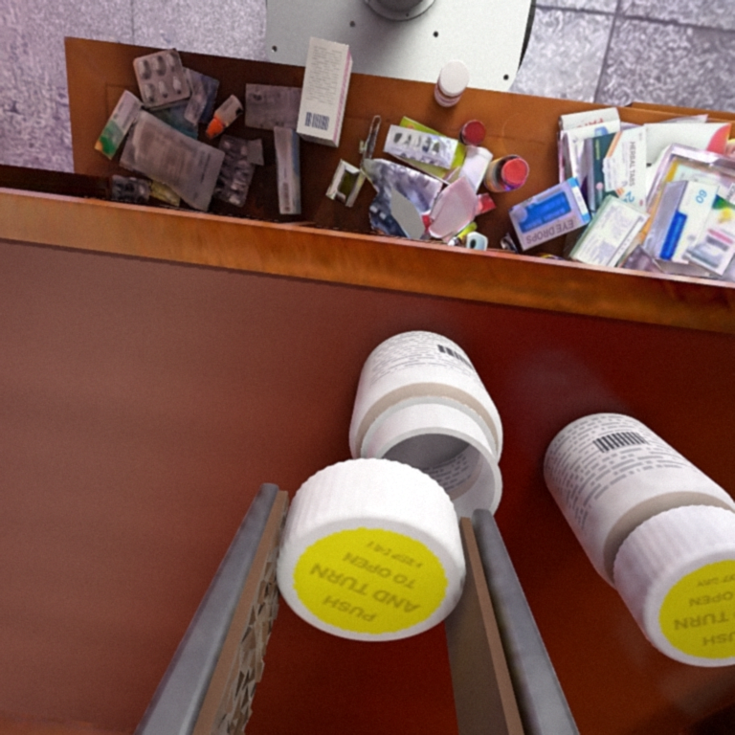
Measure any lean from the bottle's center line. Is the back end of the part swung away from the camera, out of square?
Yes

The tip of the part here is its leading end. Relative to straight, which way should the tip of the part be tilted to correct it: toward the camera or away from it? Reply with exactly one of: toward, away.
away

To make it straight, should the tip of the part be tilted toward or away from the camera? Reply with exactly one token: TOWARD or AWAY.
AWAY

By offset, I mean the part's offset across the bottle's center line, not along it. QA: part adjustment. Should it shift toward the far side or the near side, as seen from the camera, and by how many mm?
Near side, 6.1 mm

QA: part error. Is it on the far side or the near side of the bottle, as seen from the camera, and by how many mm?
Far side, 6.1 mm

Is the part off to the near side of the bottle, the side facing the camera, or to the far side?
far

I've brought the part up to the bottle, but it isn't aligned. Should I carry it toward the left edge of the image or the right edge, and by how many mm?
The right edge, 13.8 mm

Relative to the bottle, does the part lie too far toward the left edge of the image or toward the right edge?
It lies too far toward the left edge.
